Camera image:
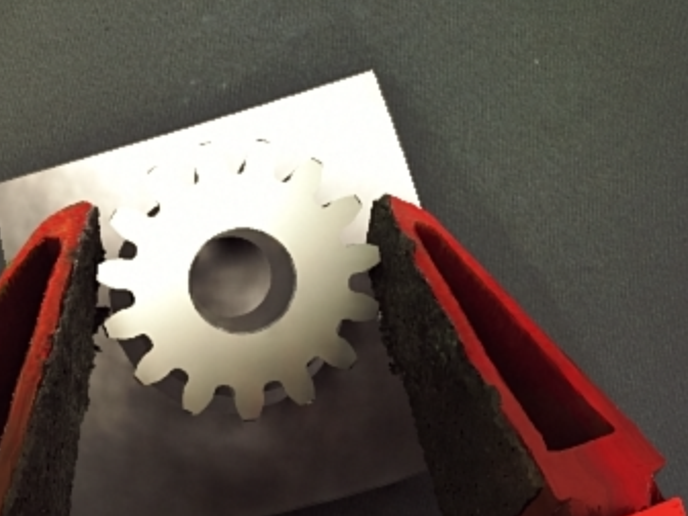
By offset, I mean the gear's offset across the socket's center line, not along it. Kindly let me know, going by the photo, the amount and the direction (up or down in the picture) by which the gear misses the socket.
Up, 5 mm
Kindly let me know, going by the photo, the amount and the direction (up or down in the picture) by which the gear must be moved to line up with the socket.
Down, 5 mm
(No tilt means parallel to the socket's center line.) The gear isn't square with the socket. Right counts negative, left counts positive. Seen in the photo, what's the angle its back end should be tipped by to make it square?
11°
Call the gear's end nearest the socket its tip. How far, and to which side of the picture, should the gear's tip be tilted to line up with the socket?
11° to the right
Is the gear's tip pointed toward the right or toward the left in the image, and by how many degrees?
Toward the left, 11°
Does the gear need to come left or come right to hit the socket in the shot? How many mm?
Left, 2 mm
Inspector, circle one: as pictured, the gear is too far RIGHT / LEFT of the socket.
Right
